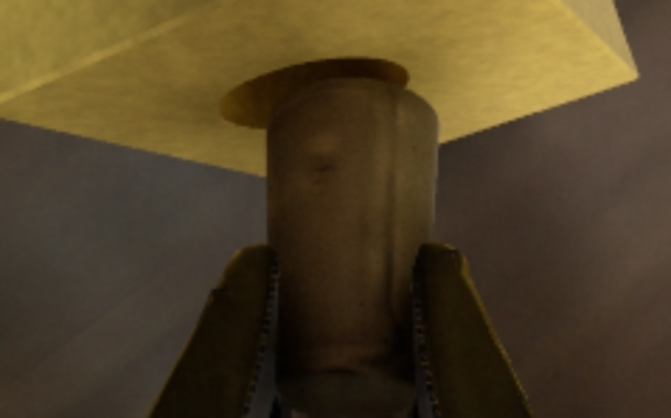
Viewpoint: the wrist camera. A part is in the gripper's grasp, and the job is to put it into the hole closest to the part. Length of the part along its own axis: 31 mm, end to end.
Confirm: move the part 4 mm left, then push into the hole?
Not yet. Tilt the part's tail end 11° right and 15° away from the camera, pivoting on its leading end. Then make that move, and slide it straight in.

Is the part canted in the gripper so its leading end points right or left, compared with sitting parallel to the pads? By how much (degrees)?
1° right
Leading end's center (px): [352, 125]
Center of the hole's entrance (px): [314, 96]
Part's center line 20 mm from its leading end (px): [349, 288]
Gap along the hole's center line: 4 mm
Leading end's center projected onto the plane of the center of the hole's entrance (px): [346, 90]
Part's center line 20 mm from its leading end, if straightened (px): [385, 297]
